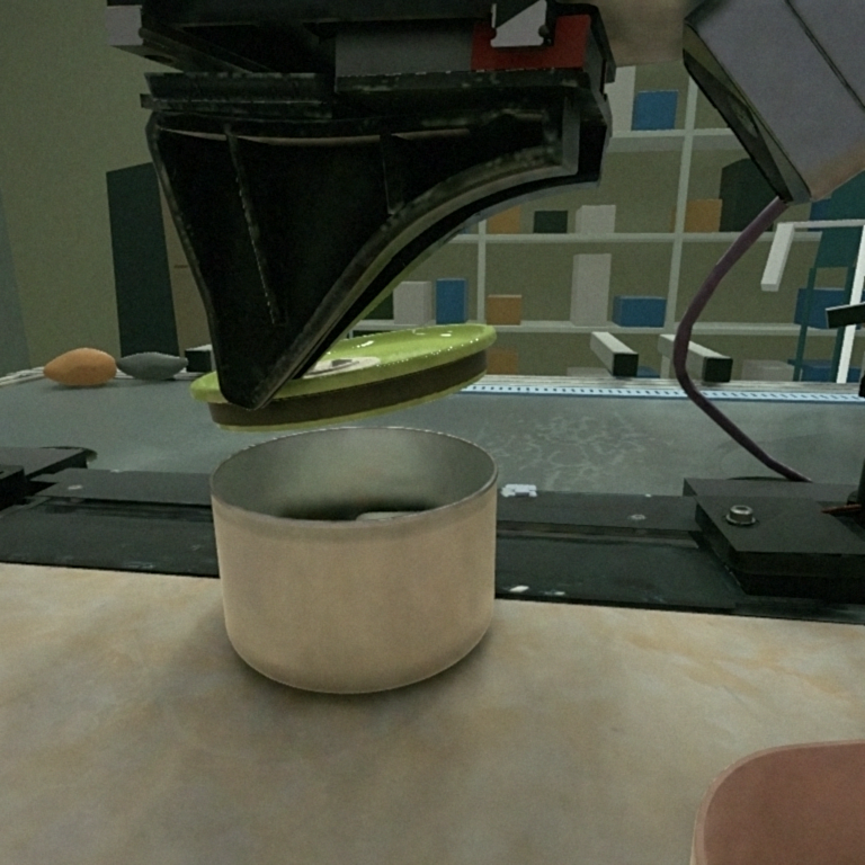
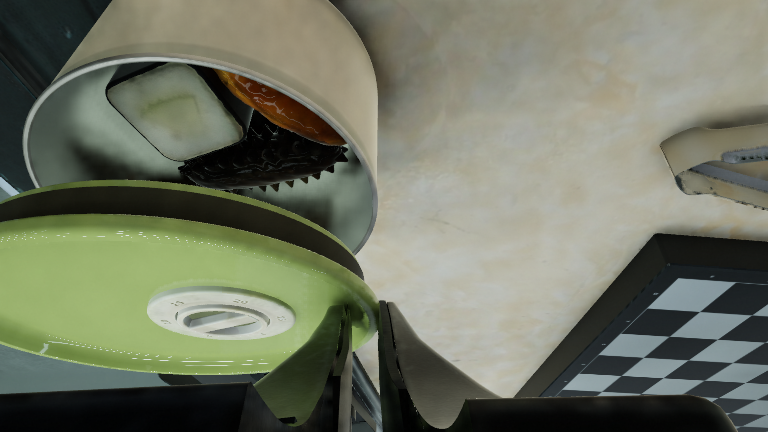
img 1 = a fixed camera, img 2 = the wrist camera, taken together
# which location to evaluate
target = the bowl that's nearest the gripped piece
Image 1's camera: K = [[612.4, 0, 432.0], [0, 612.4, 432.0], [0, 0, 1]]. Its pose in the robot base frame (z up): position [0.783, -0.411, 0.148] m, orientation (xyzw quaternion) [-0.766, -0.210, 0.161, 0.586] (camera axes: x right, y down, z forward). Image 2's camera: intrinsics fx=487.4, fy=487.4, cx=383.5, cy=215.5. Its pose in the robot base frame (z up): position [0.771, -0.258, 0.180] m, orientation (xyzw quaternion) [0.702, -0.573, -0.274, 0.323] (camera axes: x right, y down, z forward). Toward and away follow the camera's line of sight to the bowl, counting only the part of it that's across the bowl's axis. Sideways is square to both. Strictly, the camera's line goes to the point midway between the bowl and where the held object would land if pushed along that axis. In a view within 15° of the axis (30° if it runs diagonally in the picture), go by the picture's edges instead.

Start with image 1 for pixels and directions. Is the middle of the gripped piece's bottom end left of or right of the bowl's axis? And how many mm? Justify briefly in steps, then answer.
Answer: Leading end at (353, 392), bowl at (357, 466)
Gap along the axis ≈ 30.8 mm
Pushed straight in, it lands at (356, 466)
Its miss has a component of 0.8 px left
Scale that way ≈ 2.47 px/mm
Offset = 0.8 / 2.47 = 0.3 mm
Final answer: 0.3 mm left
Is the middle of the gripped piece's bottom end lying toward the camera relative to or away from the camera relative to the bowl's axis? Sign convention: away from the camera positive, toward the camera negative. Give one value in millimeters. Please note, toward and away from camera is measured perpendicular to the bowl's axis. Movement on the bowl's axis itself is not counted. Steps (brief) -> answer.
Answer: Image 1: leading end at (353, 392), bowl at (357, 466)
Image 2: leading end at (189, 278), bowl at (213, 202)
Let g be the gap along the axis, d the offset away from image 1's camera, and s the offset to the right in image 1
s ≈ -0.3 mm
In image 1 it looks 29.4 mm out along the axis: 0.95 g + 0.31 d = 29.4
In image 2 it looks 0.0 mm across the axis (right is positive): -0.61 d - 0.8 s = 0.0
Solving: g = 30.8 mm, d = 0.4 mm
Final answer: +0.4
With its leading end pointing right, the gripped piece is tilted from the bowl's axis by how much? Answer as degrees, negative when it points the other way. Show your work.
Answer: Leading end at (353, 392)
10 mm back along its center line: (348, 367)
If it were straight, that would be at (352, 367)
The difference has a component of 4.3 px left
At about 2.58 px/mm, that's 4.3 / 2.58 = 1.7 mm
Its tail end leans asin(1.7 / 10) = 10° that way, so its leading end points right
Final answer: +10
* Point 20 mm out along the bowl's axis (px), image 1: (355, 418)
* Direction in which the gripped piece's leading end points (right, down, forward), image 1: [0.17, 0.95, 0.25]
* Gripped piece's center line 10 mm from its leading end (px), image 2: (183, 309)
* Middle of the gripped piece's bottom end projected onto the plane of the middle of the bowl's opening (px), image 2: (213, 203)
